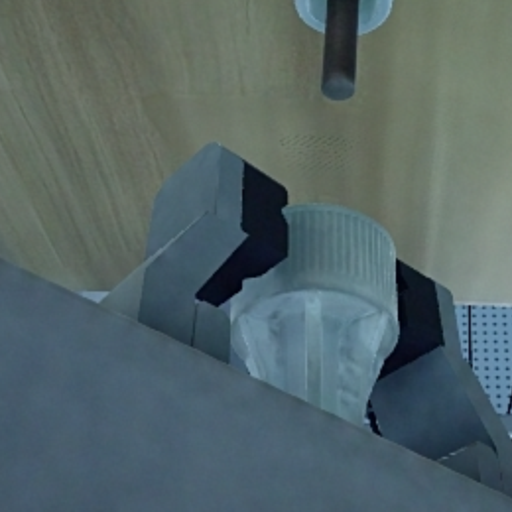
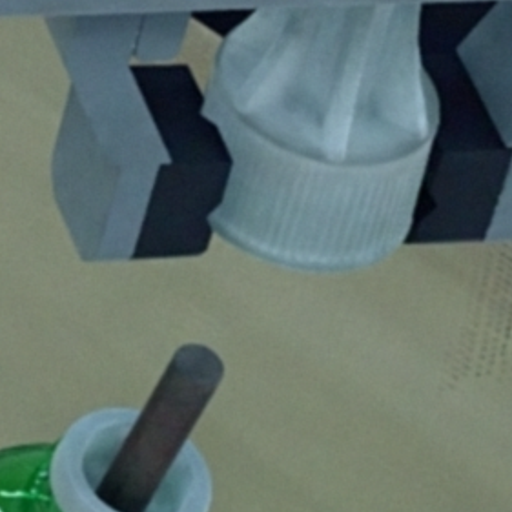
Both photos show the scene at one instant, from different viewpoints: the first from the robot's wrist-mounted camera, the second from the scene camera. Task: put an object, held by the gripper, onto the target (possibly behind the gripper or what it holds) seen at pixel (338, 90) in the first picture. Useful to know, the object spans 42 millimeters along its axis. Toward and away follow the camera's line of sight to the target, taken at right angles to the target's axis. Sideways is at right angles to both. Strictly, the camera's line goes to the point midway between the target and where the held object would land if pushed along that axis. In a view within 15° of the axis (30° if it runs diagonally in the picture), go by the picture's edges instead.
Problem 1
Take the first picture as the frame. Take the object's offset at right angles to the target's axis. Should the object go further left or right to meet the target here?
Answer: right
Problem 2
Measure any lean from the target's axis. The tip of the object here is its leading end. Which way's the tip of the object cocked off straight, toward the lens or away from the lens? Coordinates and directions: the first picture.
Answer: Away
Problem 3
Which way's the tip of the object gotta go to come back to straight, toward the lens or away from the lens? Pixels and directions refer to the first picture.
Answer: Toward
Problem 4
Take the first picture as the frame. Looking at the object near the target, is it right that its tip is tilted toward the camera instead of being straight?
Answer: No
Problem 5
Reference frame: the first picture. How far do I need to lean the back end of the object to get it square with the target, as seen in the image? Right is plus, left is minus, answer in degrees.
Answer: -4°
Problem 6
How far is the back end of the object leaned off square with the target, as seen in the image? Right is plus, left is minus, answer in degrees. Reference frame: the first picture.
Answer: 4°
